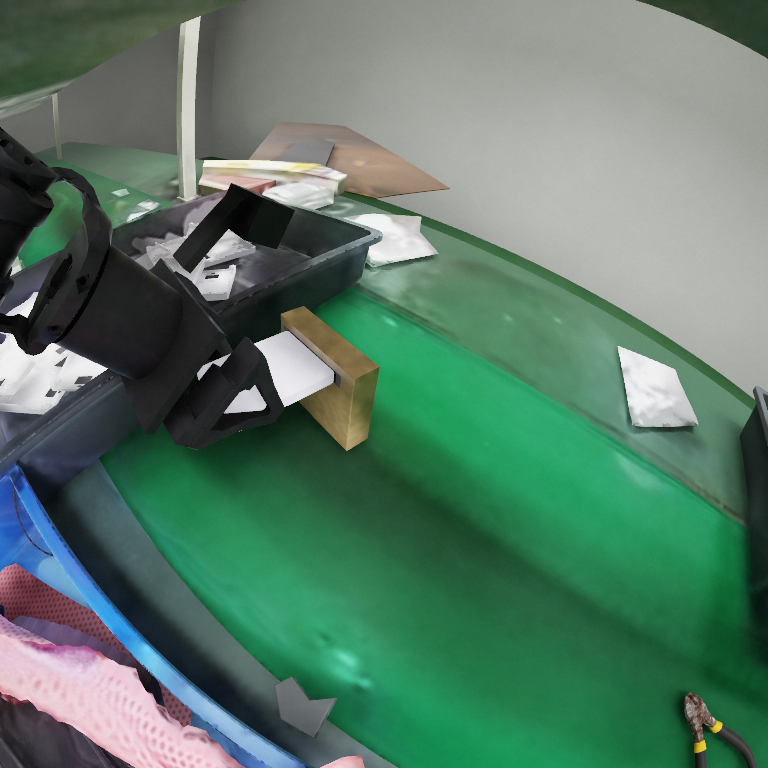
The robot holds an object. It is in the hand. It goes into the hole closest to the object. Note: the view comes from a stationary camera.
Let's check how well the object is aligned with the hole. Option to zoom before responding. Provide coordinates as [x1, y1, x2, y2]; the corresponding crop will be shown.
[230, 310, 340, 420]
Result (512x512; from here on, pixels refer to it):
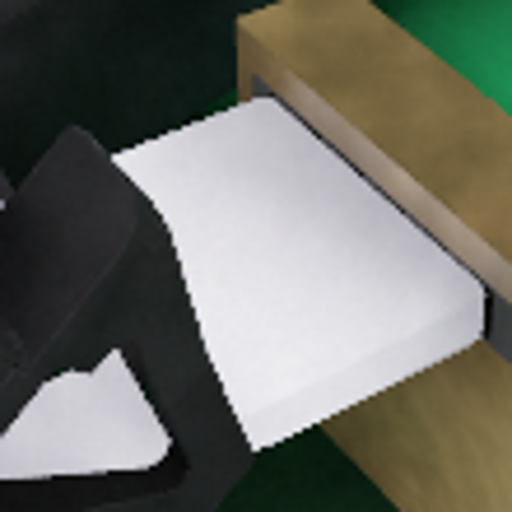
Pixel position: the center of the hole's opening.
[372, 208]
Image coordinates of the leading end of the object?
[373, 206]
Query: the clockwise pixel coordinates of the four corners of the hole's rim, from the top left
[268, 89], [493, 293], [490, 341], [269, 136]
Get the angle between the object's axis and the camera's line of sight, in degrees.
63.0 degrees
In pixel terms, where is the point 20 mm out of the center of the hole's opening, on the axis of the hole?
[276, 250]
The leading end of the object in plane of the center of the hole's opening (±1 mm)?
yes
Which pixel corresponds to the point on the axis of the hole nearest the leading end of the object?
[369, 210]
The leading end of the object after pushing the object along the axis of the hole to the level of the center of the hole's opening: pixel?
[376, 205]
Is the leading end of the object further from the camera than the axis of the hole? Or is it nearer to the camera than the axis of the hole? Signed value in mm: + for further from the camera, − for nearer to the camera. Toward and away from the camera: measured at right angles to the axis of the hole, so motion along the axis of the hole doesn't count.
-1.8
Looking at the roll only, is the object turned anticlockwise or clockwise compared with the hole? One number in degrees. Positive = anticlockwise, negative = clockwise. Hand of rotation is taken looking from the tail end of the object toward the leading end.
-0.3
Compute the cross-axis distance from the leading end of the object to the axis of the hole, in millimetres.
1.9 mm
